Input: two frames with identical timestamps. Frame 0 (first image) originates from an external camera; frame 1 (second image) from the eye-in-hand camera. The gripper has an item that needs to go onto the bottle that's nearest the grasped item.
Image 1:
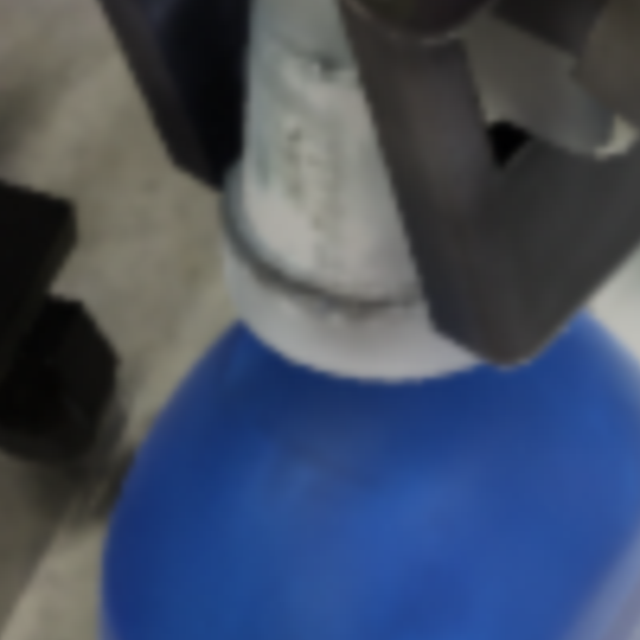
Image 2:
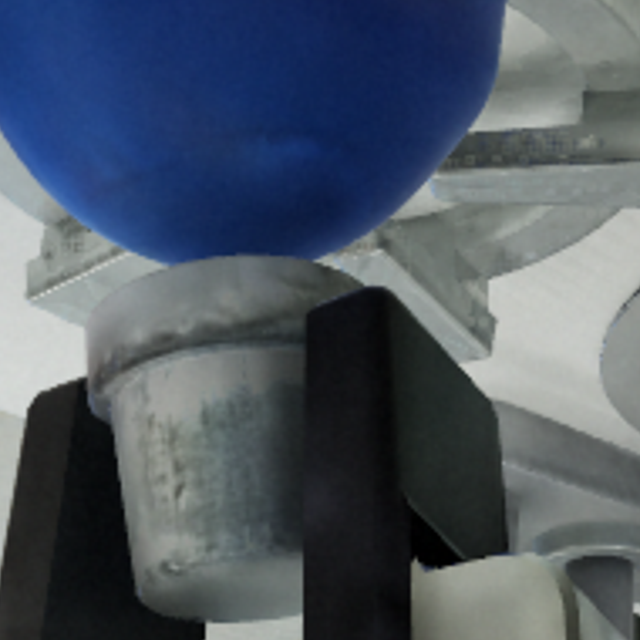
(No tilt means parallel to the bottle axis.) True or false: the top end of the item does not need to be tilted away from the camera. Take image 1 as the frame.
True
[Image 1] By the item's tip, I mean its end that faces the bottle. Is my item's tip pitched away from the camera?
No.
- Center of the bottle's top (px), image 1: [370, 382]
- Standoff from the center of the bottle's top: 7 mm
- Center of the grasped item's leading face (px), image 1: [396, 264]
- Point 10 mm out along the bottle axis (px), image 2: [171, 333]
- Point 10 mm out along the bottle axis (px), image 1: [371, 297]
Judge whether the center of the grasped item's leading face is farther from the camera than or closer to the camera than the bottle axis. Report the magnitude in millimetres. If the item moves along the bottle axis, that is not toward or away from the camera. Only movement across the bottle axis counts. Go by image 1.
6 mm farther
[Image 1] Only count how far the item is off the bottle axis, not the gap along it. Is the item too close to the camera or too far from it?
Too far
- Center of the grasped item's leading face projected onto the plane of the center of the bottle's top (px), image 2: [237, 251]
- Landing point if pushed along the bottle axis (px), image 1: [394, 324]
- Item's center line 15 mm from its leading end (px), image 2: [245, 484]
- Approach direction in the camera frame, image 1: [0.11, 0.51, 0.85]
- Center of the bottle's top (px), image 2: [181, 229]
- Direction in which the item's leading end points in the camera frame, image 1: [0.12, 0.63, 0.77]
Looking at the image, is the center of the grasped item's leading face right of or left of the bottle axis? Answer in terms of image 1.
Right
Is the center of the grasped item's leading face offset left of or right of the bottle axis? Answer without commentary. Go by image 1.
Right
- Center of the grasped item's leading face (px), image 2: [231, 322]
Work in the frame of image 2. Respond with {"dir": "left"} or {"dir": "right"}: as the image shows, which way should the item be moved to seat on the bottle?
{"dir": "left"}
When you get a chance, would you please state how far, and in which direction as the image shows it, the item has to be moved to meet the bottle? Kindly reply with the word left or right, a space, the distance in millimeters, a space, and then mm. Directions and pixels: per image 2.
left 5 mm
